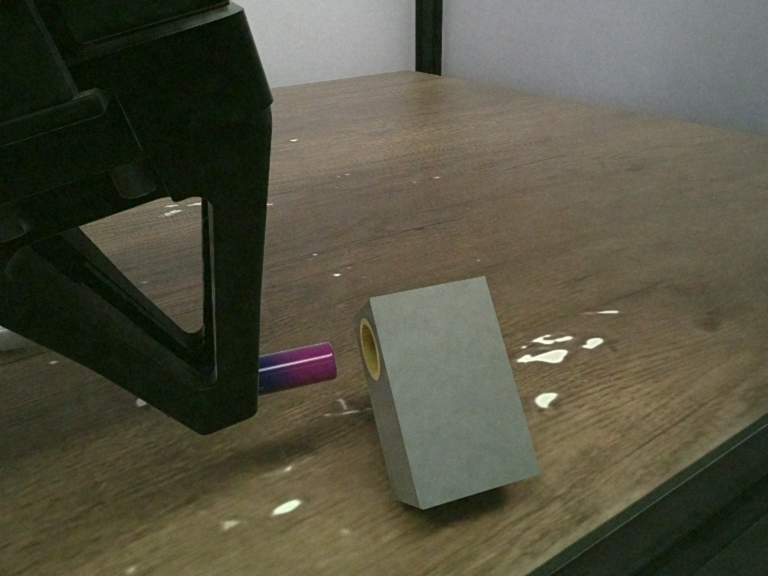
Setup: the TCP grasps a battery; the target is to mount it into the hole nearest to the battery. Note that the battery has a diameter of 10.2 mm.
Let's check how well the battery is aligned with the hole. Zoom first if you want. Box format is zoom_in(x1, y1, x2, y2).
zoom_in(240, 280, 400, 440)
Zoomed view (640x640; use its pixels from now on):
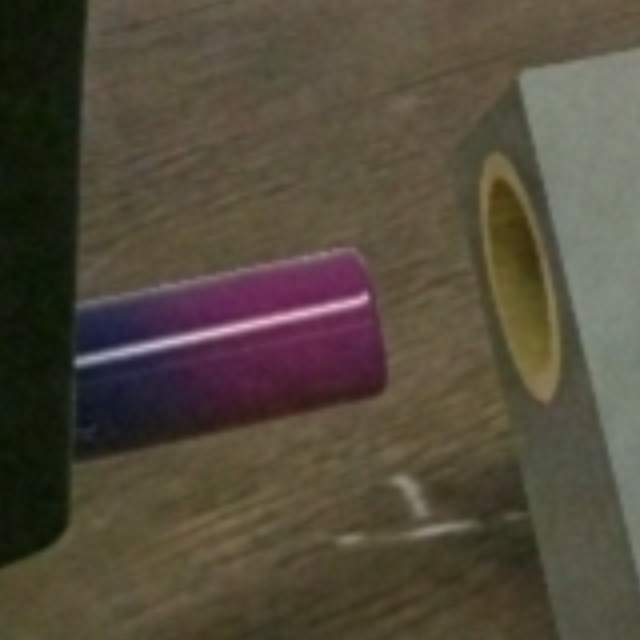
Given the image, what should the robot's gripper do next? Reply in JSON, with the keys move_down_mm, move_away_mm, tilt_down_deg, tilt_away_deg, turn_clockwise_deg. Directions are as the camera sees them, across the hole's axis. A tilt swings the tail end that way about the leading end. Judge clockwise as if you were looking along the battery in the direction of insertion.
{"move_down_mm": -0.8, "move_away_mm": -2.6, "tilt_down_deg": 0, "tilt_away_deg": -1, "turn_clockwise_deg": 0}
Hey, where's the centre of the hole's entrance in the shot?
(518, 277)
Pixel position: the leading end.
(374, 320)
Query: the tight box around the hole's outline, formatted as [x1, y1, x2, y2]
[488, 178, 551, 377]
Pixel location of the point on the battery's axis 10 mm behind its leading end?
(226, 352)
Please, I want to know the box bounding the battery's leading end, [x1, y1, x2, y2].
[355, 245, 393, 395]
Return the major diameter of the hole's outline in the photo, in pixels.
204
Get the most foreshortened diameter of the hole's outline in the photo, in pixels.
48
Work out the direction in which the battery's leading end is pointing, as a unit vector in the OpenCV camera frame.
[0.95, -0.18, 0.25]
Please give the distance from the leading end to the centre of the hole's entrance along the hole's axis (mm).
9.7
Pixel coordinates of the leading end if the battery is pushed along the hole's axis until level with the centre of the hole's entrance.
(512, 290)
